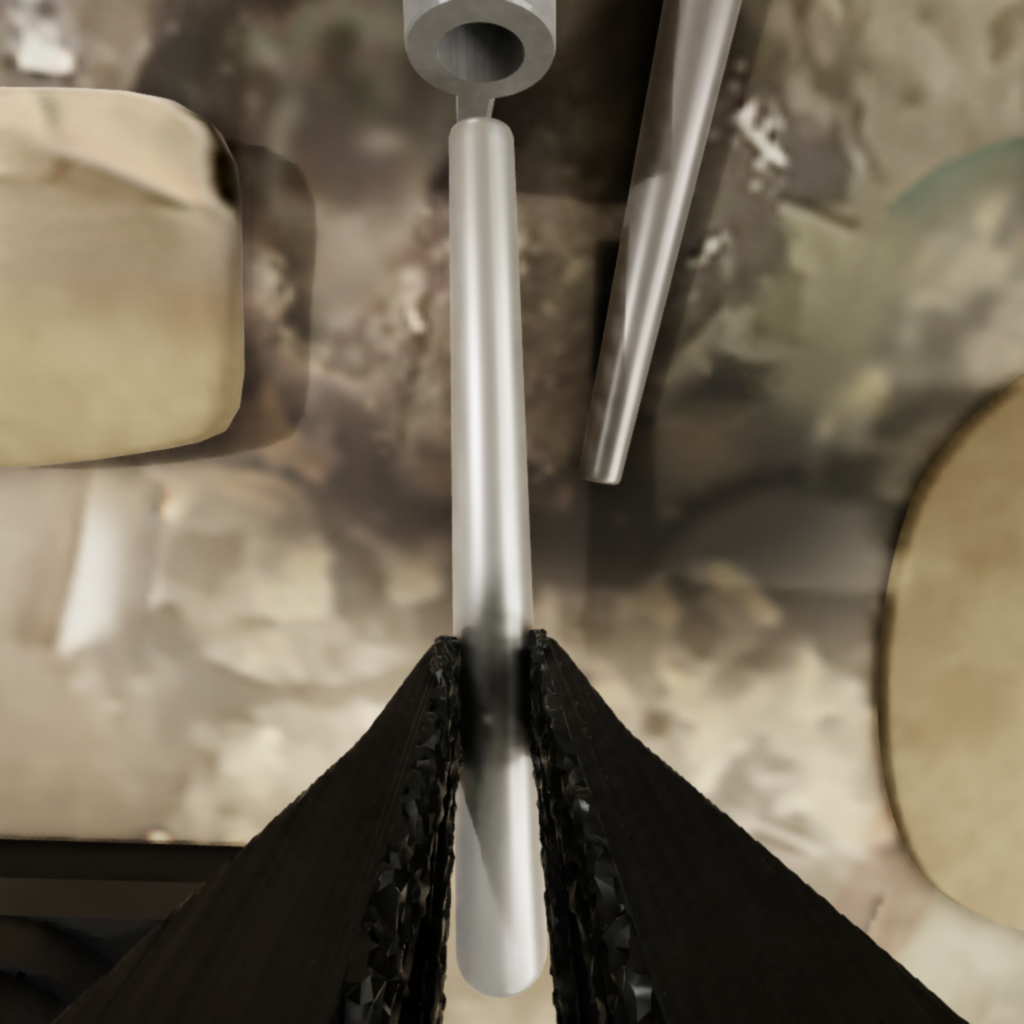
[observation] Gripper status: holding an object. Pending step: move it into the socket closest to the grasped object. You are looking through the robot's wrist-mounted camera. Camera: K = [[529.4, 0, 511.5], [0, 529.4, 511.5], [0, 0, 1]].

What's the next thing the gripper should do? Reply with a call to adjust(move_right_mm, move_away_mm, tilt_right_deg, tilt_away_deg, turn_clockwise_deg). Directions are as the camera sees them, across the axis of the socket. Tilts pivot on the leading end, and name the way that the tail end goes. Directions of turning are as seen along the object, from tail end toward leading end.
adjust(0.2, -3.9, 0, 1, 0)

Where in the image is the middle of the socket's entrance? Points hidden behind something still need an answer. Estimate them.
(481, 54)

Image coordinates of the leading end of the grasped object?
(481, 132)

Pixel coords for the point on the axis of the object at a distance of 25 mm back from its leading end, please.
(485, 296)

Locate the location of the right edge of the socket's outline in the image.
(524, 55)

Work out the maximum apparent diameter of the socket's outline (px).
88 px

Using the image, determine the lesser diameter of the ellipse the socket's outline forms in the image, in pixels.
60 px

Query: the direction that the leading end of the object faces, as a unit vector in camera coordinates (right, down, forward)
[-0.02, -0.99, -0.15]

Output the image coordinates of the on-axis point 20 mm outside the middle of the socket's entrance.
(484, 198)

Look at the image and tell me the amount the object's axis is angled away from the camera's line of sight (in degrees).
63 degrees

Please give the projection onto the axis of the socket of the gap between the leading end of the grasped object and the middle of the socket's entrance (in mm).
8.7 mm

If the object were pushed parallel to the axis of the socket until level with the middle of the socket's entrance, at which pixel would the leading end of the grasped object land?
(479, 71)
